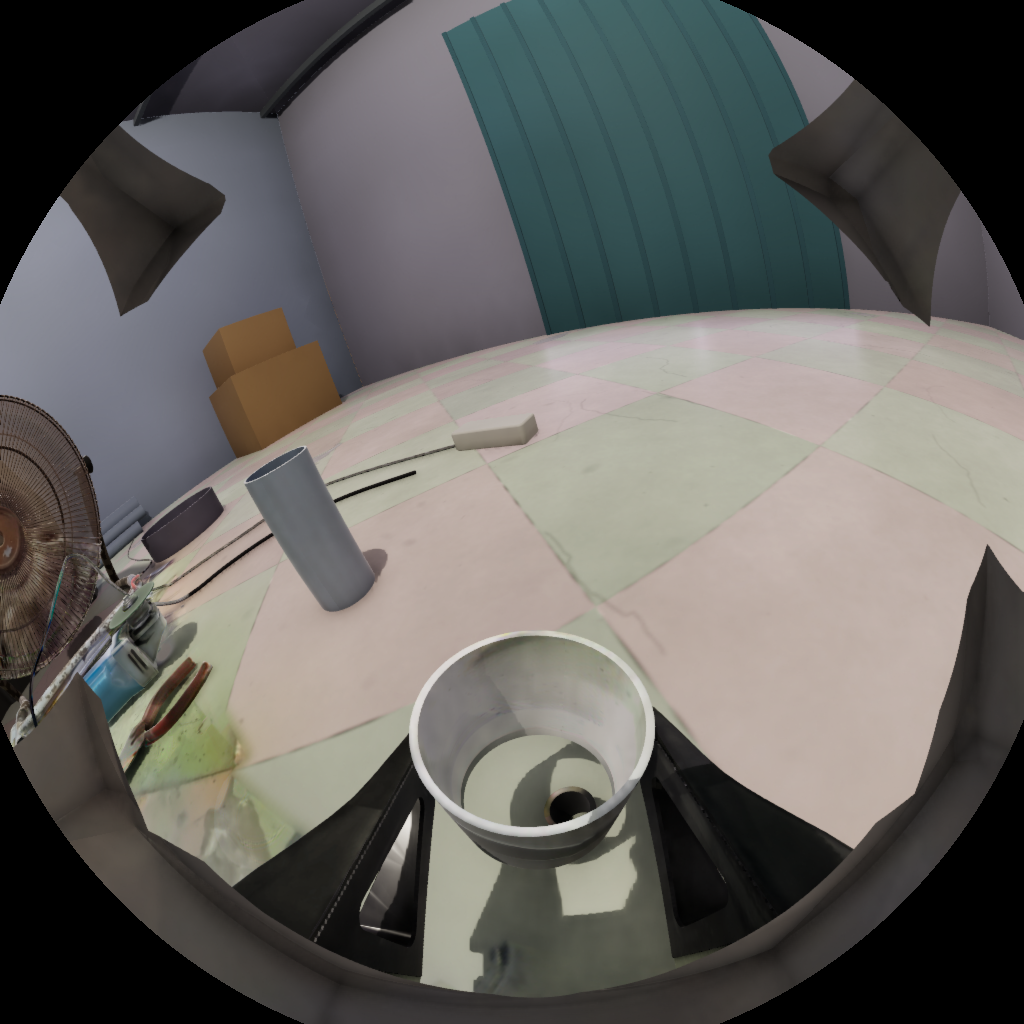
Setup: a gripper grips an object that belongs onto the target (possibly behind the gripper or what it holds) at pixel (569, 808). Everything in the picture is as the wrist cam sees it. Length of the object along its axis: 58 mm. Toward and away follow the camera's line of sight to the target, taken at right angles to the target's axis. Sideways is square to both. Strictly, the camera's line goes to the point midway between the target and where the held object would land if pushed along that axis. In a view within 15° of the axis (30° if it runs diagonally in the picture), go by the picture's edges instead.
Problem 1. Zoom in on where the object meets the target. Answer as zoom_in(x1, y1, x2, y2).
zoom_in(430, 710, 670, 950)
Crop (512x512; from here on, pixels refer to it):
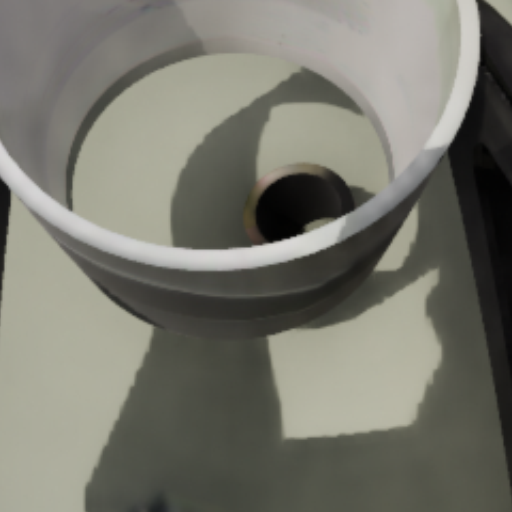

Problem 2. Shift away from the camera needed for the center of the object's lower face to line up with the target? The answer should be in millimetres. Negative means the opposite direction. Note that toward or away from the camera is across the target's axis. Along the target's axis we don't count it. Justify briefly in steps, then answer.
Lower end at (230, 183), target at (297, 210)
Gap along the axis ≈ 7.4 mm
Pushed straight on, it lands at (240, 195)
Its miss has a component of 45.6 px further from the camera
Scale that way ≈ 5.44 px/mm
Offset = 45.6 / 5.44 = 8.4 mm
So: -8.4

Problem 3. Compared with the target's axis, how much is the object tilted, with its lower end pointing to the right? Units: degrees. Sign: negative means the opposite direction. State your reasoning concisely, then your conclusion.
Lower end at (230, 183)
50 mm back along its center line: (218, 51)
If it were straight, that would be at (128, 62)
The difference has a component of 78.7 px to the right
At about 9.0 px/mm, that's 78.7 / 9.0 = 8.7 mm
Its rear end leans asin(8.7 / 50) = 10° that way, so its lower end points to the left
So: -10
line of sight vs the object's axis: 18 degrees
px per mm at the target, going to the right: 6.2
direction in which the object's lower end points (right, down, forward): [0.08, 0.87, 0.49]
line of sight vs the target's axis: 17 degrees
